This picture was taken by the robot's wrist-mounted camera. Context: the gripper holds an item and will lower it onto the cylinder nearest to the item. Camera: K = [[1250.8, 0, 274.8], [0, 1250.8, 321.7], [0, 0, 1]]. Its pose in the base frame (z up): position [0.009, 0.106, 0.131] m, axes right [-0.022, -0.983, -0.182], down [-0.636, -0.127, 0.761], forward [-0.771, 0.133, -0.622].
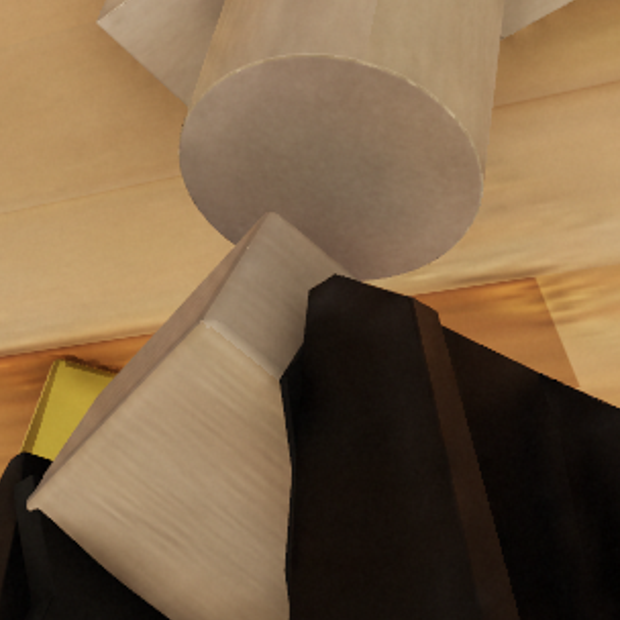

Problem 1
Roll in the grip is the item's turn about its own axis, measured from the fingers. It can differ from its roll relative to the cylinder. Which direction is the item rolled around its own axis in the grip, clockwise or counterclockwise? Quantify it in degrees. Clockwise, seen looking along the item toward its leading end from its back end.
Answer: Counterclockwise, 10°
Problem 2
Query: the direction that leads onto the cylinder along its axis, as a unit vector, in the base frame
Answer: [0.00, 0.00, -1.00]
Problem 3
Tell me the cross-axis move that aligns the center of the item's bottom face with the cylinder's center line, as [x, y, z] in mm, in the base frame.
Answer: [2.9, 3.4, 0.0]
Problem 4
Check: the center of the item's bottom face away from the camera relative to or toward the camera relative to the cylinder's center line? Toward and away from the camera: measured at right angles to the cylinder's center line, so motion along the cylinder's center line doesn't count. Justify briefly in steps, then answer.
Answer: Leading end at [319, 422], cylinder at [327, 179]
Gap along the axis ≈ 25.8 mm
Pushed straight on, it lands at [362, 205]
Its miss has a component of 18.3 px away from the camera
Scale that way ≈ 7.42 px/mm
Offset = 18.3 / 7.42 = 2.5 mm
Answer: Away
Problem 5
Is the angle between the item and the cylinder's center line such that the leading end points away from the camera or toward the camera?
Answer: Away
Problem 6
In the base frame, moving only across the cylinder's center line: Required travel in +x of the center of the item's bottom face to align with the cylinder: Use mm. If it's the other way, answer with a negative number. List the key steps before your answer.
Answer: Move right ≈ -3.8 mm, along [-0.13, -0.99, 0.00]
Move away from the camera ≈ -2.5 mm, along [-0.99, 0.13, 0.00]
x: -3.8 × -0.13 + -2.5 × -0.99 = 3.0 mm
Answer: +3.0
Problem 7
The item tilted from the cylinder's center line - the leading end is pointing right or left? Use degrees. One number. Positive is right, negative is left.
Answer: +11
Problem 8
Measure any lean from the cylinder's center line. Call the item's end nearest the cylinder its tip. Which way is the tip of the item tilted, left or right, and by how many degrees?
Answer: Right, 11 degrees
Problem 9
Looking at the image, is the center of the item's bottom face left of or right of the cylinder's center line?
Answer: Right
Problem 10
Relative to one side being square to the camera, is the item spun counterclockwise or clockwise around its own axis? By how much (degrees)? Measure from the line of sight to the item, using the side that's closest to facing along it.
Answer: Clockwise, 17°
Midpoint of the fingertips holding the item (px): [262, 437]
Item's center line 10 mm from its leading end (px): [277, 505]
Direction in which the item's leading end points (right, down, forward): [0.35, -0.58, 0.73]
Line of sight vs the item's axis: 46°
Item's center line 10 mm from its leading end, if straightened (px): [299, 525]
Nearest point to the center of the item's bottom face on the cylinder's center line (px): [278, 396]
